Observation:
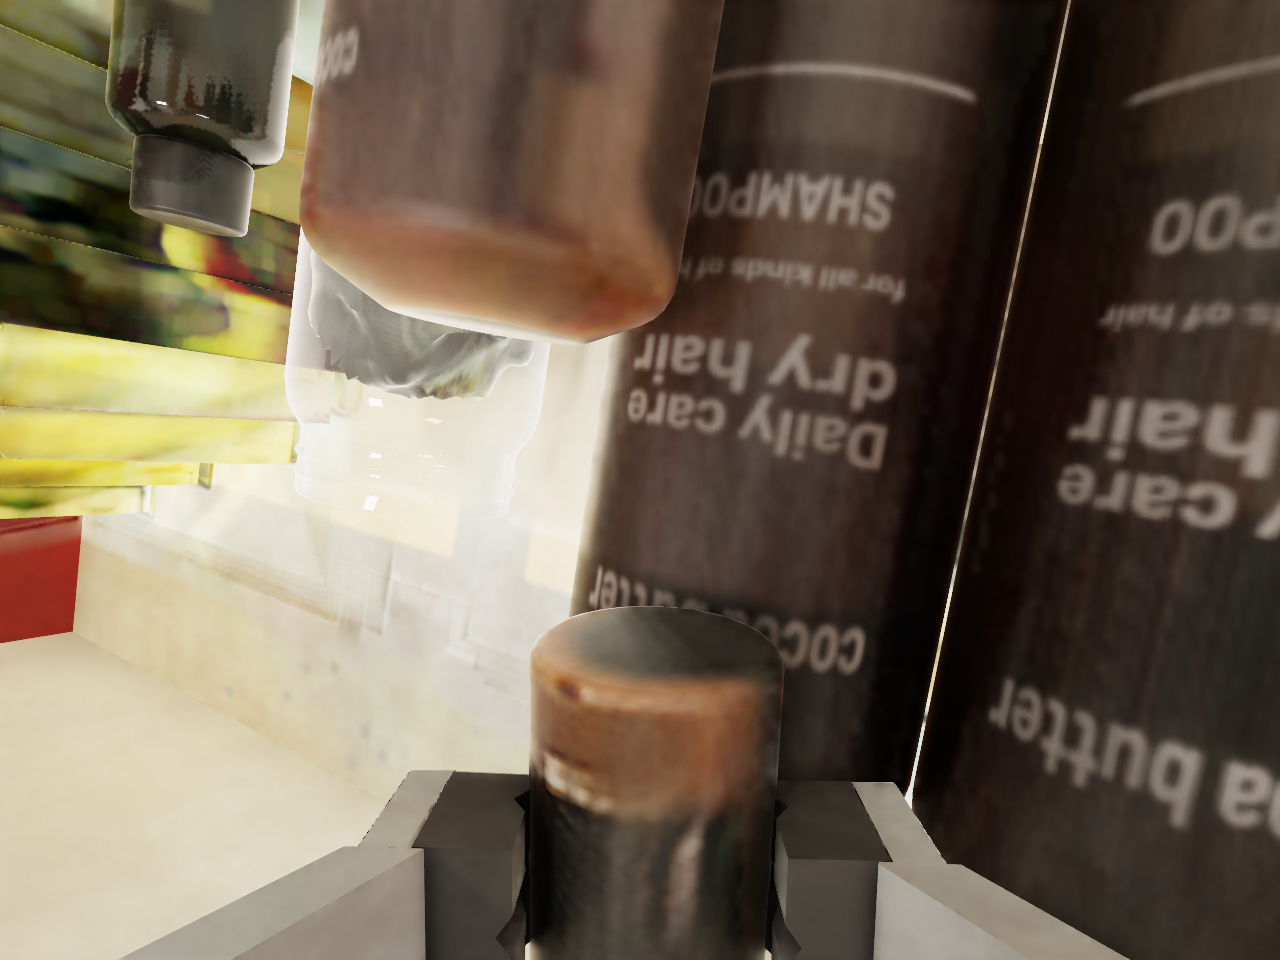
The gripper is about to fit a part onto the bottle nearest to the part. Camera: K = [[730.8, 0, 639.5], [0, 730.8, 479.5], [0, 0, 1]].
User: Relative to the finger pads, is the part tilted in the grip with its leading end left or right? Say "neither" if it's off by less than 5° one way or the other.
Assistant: neither
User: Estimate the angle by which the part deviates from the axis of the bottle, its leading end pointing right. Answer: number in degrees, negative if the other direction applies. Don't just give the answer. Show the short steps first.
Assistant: Leading end at [656, 642]
30 mm back along its center line: [648, 893]
If it were straight, that would be at [614, 901]
The difference has a component of 34.6 px right
At about 8.77 px/mm, that's 34.6 / 8.77 = 3.9 mm
Its back end leans asin(3.9 / 30) = 7° that way, so its leading end points left
Final answer: -7
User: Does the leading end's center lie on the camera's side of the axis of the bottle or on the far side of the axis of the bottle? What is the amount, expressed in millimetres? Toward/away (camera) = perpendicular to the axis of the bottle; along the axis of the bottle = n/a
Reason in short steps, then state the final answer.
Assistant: Leading end at [656, 642], bottle at [489, 327]
Gap along the axis ≈ 31.3 mm
Pushed straight on, it lands at [703, 352]
Its miss has a component of 10.6 px towards the camera
Scale that way ≈ 0.79 px/mm
Offset = 10.6 / 0.79 = 13.4 mm
Final answer: Camera's side, 13.4 mm
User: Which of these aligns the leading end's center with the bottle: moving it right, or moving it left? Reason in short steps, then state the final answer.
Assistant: Leading end at [656, 642], bottle at [489, 327]
Gap along the axis ≈ 31.3 mm
Pushed straight on, it lands at [703, 352]
Its miss has a component of 215.1 px right
Scale that way ≈ 9.0 px/mm
Offset = 215.1 / 9.0 = 23.9 mm
Final answer: Left
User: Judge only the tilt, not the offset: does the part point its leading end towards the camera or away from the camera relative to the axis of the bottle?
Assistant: Towards
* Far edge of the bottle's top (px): [501, 337]
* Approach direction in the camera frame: [0.15, -0.98, -0.09]
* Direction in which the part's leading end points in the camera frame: [0.03, -0.99, -0.15]
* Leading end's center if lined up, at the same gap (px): [454, 582]
